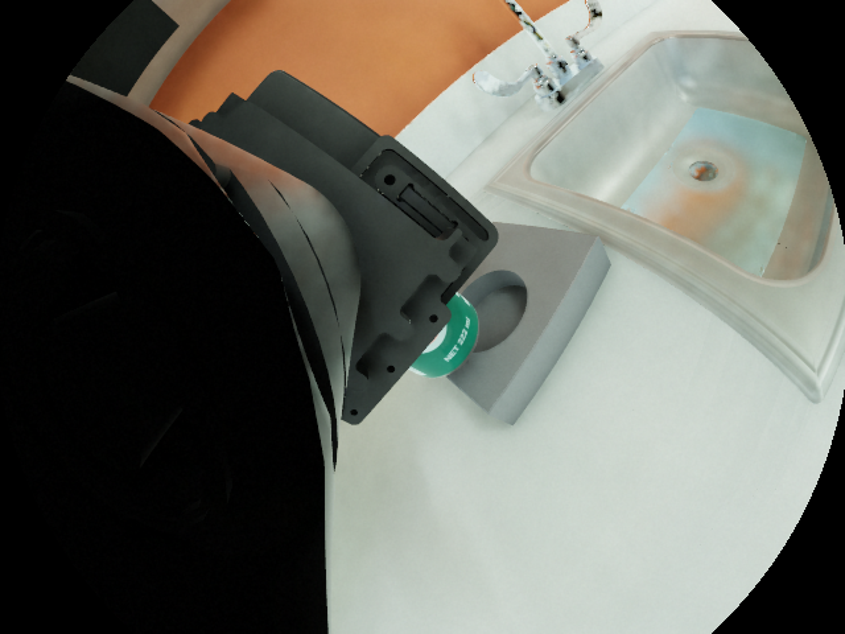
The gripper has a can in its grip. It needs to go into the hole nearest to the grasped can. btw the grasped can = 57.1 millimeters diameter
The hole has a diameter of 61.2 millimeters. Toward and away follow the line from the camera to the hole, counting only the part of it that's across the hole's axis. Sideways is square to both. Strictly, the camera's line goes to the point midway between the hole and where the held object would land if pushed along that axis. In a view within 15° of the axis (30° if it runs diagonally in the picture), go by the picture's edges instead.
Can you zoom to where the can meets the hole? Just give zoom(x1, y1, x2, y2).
zoom(340, 220, 560, 440)
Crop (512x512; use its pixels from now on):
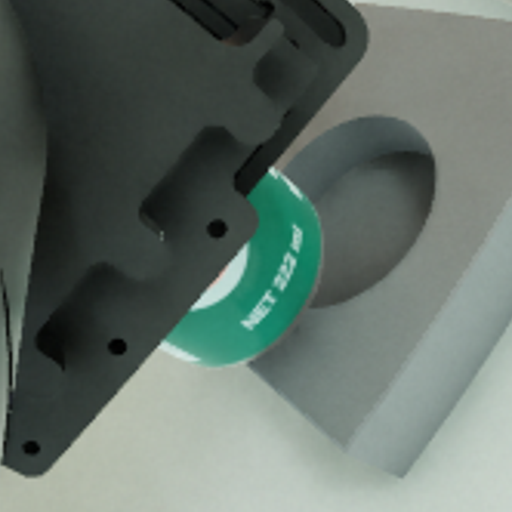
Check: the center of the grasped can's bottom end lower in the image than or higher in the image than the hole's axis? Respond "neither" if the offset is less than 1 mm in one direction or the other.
Lower
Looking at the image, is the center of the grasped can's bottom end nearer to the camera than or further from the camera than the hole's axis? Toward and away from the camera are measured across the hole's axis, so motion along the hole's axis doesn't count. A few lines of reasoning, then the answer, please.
Leading end at (254, 283), hole at (338, 206)
Gap along the axis ≈ 1.0 mm
Pushed straight in, it lands at (256, 284)
Its miss has a component of 16.9 px further from the camera
Scale that way ≈ 2.36 px/mm
Offset = 16.9 / 2.36 = 7.2 mm
Final answer: Further
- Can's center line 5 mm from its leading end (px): (243, 275)
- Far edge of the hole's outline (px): (282, 170)
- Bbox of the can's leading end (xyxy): [191, 207, 325, 364]
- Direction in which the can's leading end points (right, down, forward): [0.69, 0.47, 0.56]
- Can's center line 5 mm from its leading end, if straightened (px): (243, 275)
